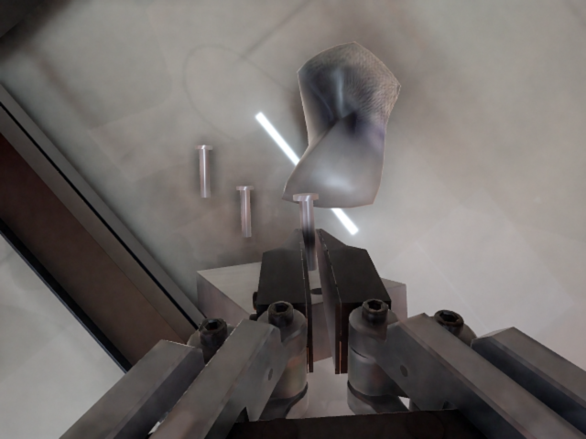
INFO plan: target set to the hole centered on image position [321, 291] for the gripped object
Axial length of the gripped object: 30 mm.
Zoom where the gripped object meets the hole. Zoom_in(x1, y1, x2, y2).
zoom_in(230, 190, 380, 340)
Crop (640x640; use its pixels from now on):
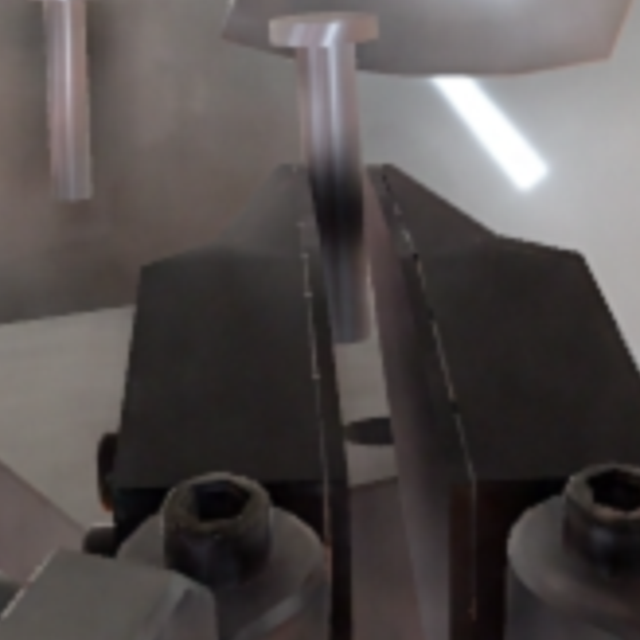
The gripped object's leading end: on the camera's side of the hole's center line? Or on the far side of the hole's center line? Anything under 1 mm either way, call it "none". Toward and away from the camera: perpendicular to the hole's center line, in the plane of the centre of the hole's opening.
Far side
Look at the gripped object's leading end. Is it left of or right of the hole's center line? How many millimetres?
Left, 3.9 mm
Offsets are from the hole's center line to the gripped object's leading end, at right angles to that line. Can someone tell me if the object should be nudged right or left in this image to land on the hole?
It should be nudged right.
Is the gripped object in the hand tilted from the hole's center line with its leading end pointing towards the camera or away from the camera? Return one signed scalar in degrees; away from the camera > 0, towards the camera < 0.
+6.1
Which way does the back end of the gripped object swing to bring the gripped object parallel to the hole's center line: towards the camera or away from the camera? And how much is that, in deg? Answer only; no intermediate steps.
Away, 6.1°
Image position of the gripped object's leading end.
(343, 335)
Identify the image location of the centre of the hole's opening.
(392, 430)
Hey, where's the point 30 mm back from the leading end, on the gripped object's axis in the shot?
(323, 17)
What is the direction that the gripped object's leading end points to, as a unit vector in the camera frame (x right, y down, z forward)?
[0.07, 0.98, 0.16]
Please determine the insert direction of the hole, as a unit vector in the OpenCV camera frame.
[0.06, 1.00, 0.06]
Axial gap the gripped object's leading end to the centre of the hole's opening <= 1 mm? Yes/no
No
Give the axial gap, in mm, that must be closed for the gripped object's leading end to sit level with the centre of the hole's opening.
6.7 mm
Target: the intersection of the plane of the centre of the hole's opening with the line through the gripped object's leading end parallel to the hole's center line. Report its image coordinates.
(347, 405)
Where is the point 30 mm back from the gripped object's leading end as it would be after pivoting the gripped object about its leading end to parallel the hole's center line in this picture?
(324, 16)
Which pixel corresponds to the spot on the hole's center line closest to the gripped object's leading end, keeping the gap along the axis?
(387, 355)
